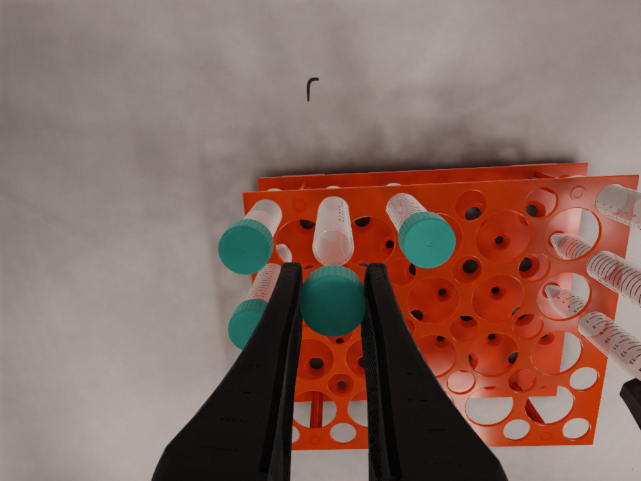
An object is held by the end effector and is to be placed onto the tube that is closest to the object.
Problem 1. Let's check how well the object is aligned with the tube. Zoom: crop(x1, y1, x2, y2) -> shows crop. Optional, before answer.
crop(270, 210, 410, 350)
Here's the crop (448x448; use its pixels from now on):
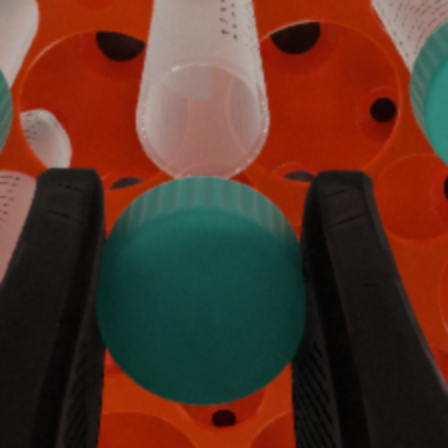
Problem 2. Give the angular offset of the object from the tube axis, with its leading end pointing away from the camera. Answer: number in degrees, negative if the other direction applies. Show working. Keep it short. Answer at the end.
If it were straight, the object would be seen about 25° from end-on
It's seen about 21° from end-on
Its back end leans 25 - 21 = 4° towards the camera, so its leading end points away from the camera
Answer: 4
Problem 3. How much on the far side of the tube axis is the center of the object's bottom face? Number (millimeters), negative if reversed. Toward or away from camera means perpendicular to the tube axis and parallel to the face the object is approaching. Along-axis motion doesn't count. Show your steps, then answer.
Leading end at (202, 271), tube at (202, 120)
Gap along the axis ≈ 29.2 mm
Pushed straight on, it lands at (202, 174)
Its miss has a component of 53.8 px away from the camera
Scale that way ≈ 7.5 px/mm
Offset = 53.8 / 7.5 = 7.2 mm
Answer: 7.2
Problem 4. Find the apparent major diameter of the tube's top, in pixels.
135 px
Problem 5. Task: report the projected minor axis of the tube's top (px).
126 px
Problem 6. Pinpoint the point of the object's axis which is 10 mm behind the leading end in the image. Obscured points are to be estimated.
(201, 308)
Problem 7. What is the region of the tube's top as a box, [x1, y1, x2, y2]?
[135, 56, 269, 183]
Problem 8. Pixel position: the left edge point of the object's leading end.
(100, 270)
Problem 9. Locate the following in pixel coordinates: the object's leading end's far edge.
(201, 365)
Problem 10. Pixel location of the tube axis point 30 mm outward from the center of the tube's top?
(202, 211)
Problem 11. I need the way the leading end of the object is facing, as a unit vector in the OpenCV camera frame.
[0.04, -0.24, 0.97]
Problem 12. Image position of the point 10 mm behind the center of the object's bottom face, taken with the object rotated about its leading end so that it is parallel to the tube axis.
(202, 314)
